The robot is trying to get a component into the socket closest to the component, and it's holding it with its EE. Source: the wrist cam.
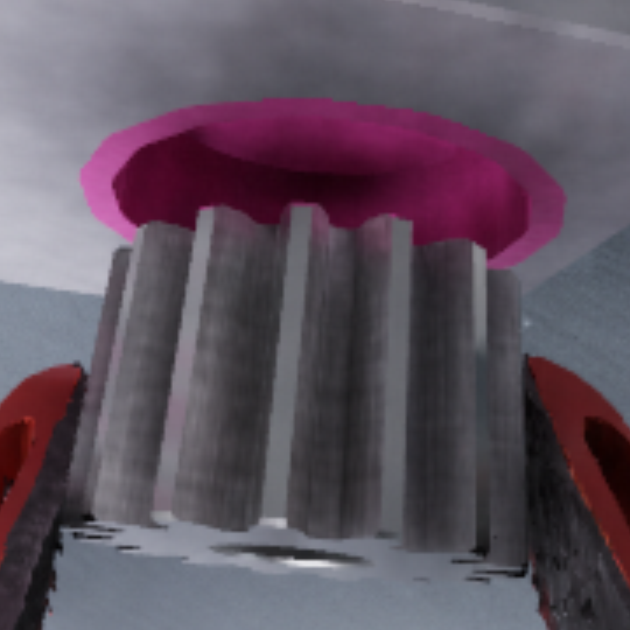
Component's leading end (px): [315, 284]
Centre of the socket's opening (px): [320, 214]
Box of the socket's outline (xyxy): [114, 118, 530, 283]
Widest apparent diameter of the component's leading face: 406 px
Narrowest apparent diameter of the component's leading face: 139 px
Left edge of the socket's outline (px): [114, 201]
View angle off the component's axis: 71 deg
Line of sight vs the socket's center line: 68 deg
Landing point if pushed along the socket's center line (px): [319, 214]
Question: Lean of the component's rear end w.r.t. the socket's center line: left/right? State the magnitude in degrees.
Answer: 1 deg left
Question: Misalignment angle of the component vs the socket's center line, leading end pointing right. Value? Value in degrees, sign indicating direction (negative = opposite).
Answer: +1
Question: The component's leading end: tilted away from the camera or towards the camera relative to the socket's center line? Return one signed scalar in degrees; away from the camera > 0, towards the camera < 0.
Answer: +1
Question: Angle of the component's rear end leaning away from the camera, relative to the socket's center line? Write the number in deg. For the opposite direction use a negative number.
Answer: -1
